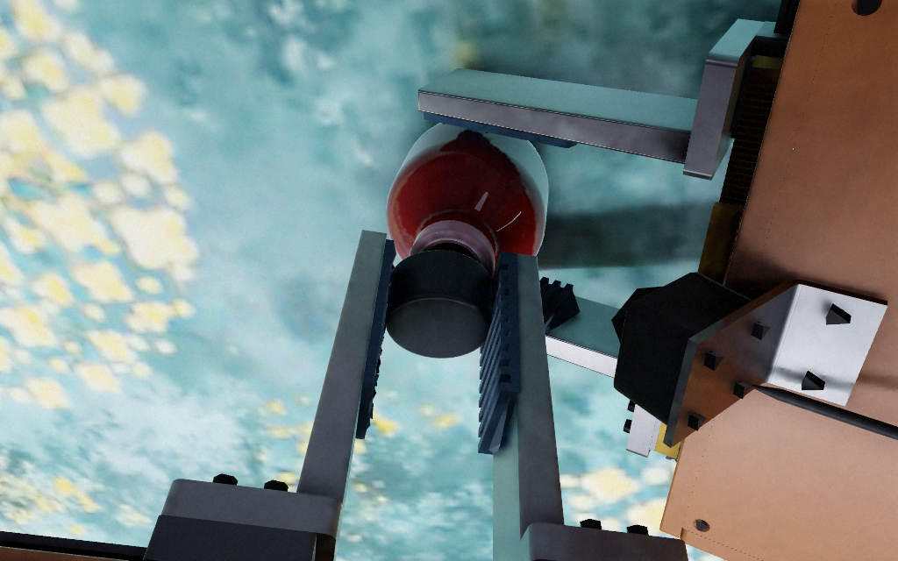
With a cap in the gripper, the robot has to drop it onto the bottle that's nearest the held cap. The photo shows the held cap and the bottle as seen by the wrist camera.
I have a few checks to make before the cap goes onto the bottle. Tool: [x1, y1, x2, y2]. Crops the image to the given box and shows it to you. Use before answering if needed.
[360, 240, 520, 400]
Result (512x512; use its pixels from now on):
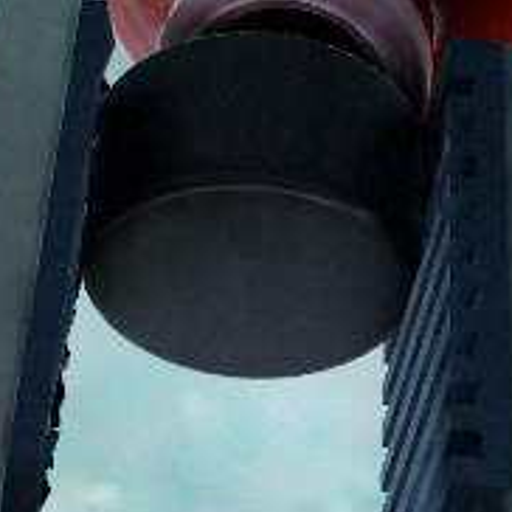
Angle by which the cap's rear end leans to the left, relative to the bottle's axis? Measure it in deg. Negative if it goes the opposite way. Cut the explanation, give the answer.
-9.7
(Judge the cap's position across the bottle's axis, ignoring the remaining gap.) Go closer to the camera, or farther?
Closer.
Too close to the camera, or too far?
Too far.
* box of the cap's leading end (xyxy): [94, 29, 425, 249]
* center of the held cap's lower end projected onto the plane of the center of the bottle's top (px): (268, 116)
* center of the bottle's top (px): (289, 92)
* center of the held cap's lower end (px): (258, 145)
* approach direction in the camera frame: [0.16, -0.53, 0.83]
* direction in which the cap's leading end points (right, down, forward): [0.05, -0.75, 0.66]
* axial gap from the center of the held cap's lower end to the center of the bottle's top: 4.3 mm
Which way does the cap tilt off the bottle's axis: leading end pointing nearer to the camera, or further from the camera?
nearer
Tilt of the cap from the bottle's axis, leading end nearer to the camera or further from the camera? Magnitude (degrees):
nearer, 13.9°
